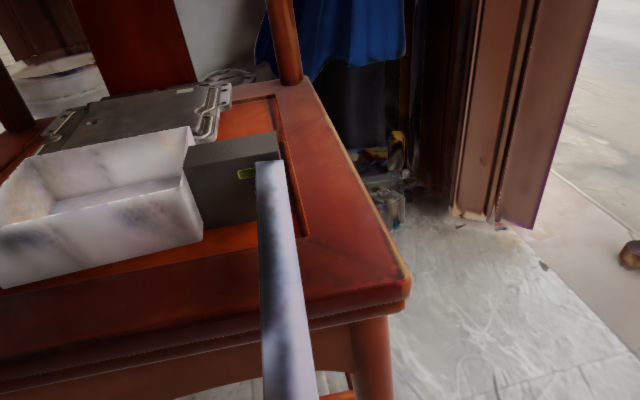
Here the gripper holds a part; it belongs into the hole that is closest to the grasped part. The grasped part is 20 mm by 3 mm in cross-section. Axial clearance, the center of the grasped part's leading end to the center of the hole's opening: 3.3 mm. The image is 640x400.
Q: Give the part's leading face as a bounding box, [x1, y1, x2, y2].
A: [254, 159, 283, 165]
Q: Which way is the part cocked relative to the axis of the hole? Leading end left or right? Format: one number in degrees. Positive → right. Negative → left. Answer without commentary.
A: 0
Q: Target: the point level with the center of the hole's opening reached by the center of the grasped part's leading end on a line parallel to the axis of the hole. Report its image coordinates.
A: (269, 160)
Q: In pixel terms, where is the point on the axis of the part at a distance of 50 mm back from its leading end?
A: (273, 205)
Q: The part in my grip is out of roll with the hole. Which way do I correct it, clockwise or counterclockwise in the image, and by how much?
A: Counterclockwise, by 6°.
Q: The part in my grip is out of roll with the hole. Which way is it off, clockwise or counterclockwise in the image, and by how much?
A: Clockwise, by 6°.
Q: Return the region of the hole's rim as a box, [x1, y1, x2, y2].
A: [238, 164, 273, 178]
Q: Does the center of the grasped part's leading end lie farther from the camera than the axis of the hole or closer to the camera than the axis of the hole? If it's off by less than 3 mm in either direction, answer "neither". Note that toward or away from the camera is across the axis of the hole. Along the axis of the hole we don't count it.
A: closer
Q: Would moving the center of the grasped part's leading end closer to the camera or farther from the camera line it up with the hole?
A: farther
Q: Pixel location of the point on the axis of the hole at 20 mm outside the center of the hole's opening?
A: (256, 187)
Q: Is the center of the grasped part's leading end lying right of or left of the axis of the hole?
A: right
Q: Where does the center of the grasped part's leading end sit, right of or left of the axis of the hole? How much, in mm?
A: right, 9.6 mm
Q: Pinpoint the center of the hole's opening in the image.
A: (256, 171)
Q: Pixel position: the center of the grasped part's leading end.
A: (269, 162)
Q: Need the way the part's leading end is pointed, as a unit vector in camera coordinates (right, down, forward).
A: [-0.15, -0.59, 0.79]
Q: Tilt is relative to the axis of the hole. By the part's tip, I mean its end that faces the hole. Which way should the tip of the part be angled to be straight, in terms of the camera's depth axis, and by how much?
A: Away from the camera, 2°
